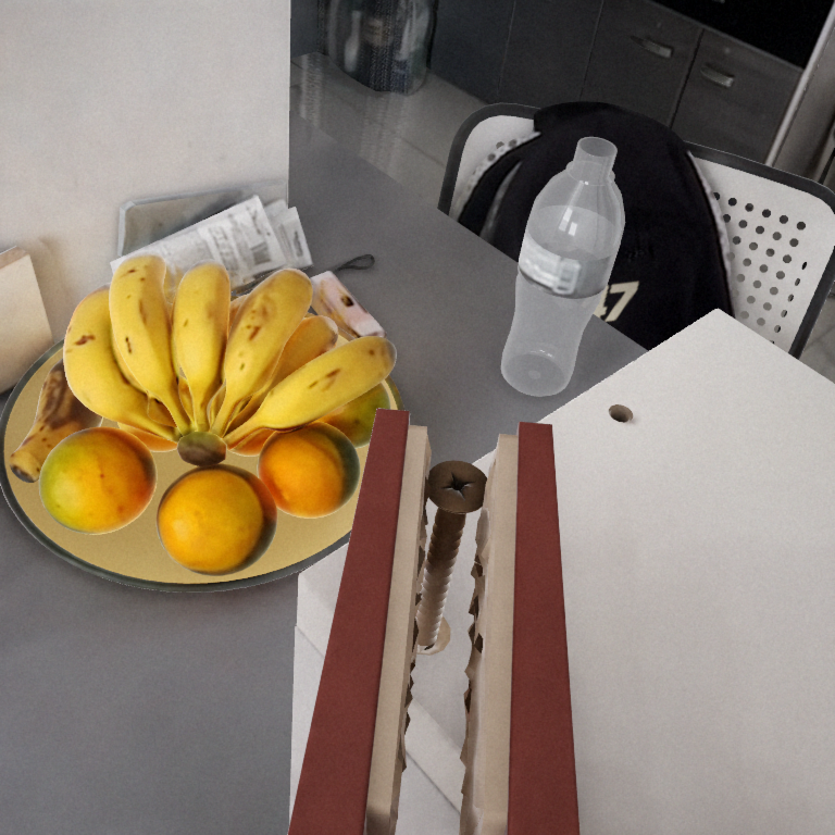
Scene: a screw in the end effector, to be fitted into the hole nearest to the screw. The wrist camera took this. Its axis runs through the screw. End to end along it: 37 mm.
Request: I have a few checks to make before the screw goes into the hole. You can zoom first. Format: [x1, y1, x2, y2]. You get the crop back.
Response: [300, 480, 600, 780]
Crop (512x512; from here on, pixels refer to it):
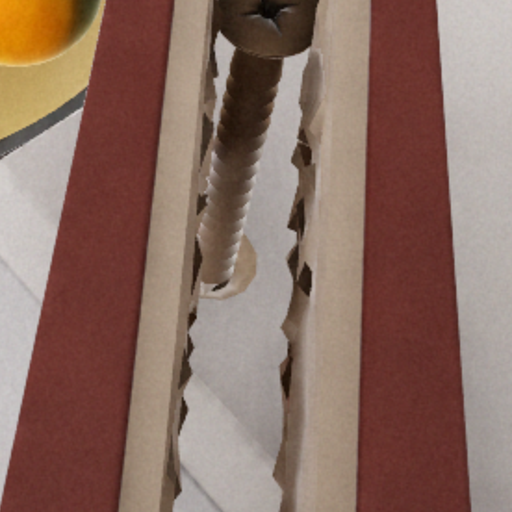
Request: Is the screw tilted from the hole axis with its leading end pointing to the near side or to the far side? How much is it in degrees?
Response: 0°
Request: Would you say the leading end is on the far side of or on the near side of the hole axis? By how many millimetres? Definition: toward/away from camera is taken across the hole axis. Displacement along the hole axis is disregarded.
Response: 6.2 mm to the near side
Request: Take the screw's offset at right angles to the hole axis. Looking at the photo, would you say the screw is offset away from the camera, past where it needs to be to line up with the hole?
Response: No
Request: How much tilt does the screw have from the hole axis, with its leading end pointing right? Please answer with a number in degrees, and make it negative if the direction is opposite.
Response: 0
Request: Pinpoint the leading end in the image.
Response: x=204, y=295
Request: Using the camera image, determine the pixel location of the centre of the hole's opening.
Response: x=213, y=259
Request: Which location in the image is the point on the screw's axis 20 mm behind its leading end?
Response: x=236, y=155
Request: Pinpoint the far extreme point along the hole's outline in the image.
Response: x=220, y=227
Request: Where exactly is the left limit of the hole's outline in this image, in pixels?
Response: x=176, y=250
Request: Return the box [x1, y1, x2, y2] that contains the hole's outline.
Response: [176, 227, 250, 293]
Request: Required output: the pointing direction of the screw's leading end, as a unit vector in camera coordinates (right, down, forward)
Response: [-0.11, 0.69, 0.72]
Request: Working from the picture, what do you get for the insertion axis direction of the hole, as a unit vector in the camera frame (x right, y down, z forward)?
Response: [-0.11, 0.69, 0.71]
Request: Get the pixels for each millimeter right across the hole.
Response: 11.6
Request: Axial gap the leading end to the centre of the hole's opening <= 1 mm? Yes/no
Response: no
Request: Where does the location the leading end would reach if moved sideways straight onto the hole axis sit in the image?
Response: x=219, y=231
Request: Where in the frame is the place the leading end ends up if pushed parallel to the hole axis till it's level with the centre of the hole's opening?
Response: x=198, y=323
